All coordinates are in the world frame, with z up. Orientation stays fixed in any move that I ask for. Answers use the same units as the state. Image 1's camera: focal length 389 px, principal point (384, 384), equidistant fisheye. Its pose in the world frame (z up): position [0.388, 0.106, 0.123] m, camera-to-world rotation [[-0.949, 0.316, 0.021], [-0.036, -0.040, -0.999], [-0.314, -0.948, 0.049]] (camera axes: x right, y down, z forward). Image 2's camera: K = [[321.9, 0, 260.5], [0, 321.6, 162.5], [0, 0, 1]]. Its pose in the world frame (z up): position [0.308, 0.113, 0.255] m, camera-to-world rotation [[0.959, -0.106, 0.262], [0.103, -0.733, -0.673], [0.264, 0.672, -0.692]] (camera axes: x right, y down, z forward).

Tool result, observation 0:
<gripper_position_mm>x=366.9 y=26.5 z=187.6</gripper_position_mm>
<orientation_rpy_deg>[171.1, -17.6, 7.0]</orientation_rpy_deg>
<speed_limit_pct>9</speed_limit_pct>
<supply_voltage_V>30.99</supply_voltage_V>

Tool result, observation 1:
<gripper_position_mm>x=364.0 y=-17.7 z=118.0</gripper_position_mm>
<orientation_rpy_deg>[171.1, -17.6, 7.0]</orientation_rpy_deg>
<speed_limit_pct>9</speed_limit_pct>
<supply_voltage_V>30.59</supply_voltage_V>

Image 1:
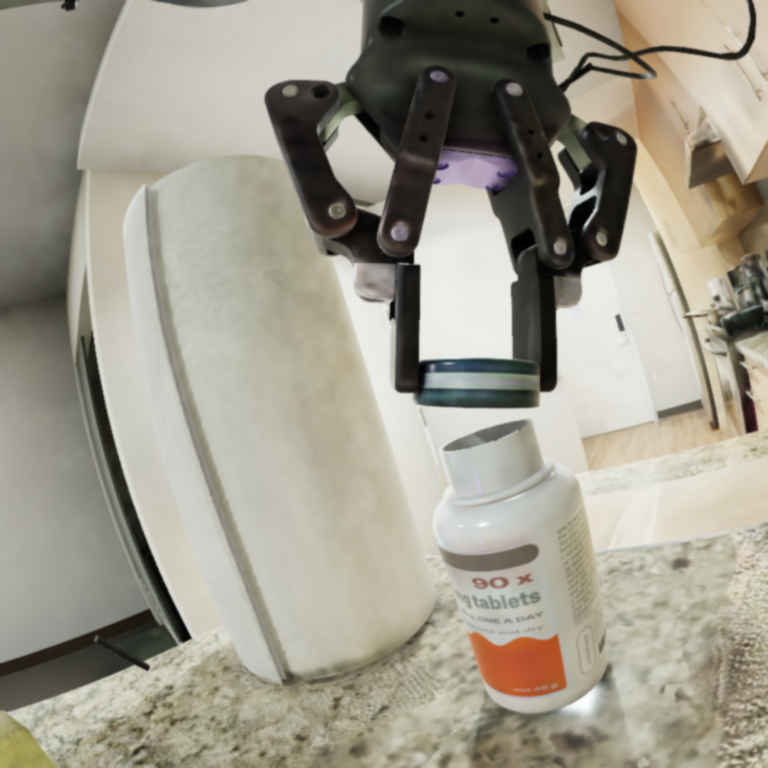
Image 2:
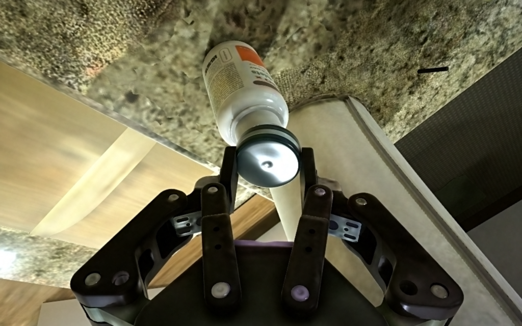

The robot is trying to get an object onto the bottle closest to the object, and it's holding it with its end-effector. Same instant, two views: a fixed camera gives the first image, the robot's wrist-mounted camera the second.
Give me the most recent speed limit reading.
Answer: 9%
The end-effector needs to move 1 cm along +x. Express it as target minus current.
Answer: x=10.0 y=0.0 z=0.0
